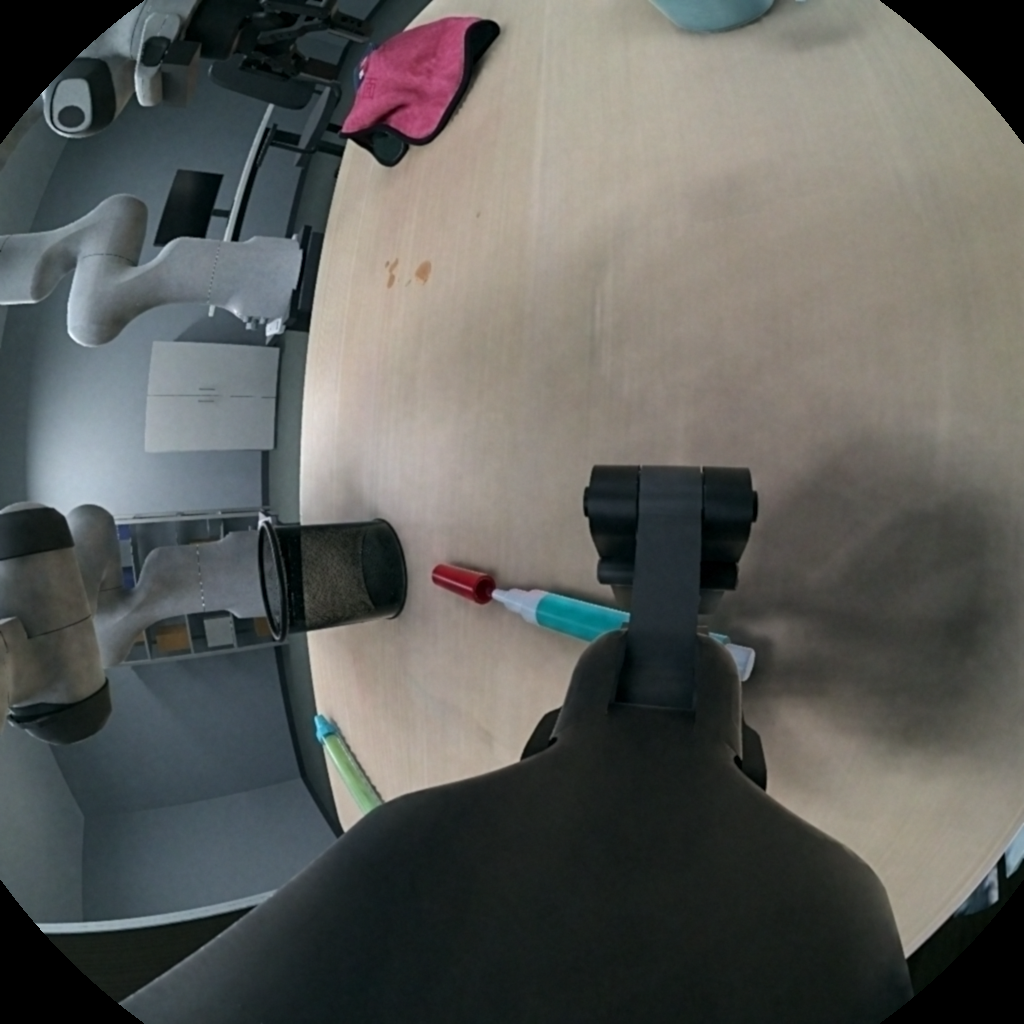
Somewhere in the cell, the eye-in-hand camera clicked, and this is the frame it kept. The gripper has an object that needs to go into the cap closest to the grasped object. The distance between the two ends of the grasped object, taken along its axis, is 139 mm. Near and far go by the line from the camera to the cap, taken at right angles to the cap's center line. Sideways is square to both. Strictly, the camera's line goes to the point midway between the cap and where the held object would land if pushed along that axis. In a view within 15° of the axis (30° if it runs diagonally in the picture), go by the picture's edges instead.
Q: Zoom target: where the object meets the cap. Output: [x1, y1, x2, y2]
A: [440, 530, 540, 630]
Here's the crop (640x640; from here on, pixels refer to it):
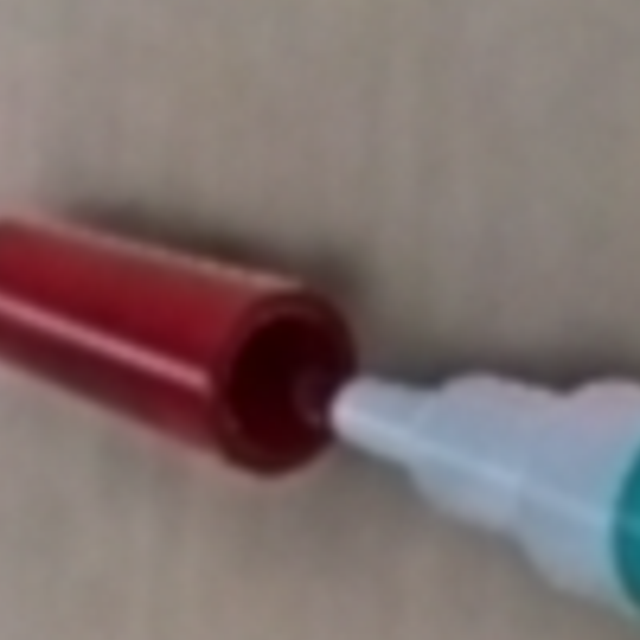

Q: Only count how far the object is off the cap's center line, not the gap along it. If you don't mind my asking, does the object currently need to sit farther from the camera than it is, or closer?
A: farther

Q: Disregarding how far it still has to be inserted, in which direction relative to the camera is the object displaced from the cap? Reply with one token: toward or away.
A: toward

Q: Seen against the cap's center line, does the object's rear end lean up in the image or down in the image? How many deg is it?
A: 0 deg
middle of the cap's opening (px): (286, 383)
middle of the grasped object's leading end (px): (302, 391)
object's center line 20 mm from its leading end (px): (465, 444)
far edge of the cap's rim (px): (337, 401)
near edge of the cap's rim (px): (232, 365)
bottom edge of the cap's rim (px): (262, 453)
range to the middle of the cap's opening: 23.6 cm
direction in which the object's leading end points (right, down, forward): [-0.67, -0.07, 0.74]
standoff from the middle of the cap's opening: 5 mm
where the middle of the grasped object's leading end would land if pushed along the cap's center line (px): (268, 380)
